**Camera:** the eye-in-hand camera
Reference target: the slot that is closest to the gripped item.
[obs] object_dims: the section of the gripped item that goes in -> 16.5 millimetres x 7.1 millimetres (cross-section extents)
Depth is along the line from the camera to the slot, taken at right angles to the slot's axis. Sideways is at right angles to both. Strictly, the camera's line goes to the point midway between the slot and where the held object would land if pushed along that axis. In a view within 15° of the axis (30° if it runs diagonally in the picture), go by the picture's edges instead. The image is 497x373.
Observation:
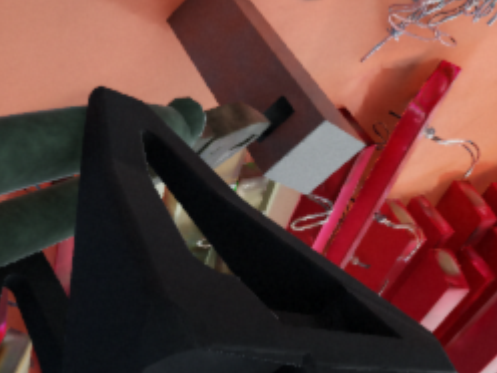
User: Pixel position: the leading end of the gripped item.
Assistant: [260, 126]
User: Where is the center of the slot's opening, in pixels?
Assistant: [271, 119]
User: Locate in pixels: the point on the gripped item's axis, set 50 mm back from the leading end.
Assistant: [192, 145]
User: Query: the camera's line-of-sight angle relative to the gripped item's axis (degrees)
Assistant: 26°
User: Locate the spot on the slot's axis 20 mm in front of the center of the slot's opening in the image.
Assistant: [241, 103]
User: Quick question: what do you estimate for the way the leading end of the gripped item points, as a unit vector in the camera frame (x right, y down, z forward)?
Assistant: [0.55, -0.05, 0.83]
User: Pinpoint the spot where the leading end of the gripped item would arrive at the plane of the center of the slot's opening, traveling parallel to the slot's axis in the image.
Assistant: [266, 129]
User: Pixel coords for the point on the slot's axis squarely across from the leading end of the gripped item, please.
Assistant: [265, 116]
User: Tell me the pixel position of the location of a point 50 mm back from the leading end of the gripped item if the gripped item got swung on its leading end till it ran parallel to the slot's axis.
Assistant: [177, 82]
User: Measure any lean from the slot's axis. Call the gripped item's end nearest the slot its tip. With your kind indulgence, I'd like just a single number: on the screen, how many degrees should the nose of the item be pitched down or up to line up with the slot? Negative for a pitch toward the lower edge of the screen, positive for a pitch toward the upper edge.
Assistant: -17°
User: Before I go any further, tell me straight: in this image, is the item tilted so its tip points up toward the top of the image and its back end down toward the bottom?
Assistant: Yes
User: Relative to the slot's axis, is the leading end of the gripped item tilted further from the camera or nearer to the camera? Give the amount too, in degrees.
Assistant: further, 17°
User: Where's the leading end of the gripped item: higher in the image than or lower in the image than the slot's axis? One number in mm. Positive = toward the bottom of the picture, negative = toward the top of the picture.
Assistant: +4.2
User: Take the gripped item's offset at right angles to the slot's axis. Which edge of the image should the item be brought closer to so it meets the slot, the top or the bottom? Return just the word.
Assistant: top
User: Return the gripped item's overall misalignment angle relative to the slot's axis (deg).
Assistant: 24°
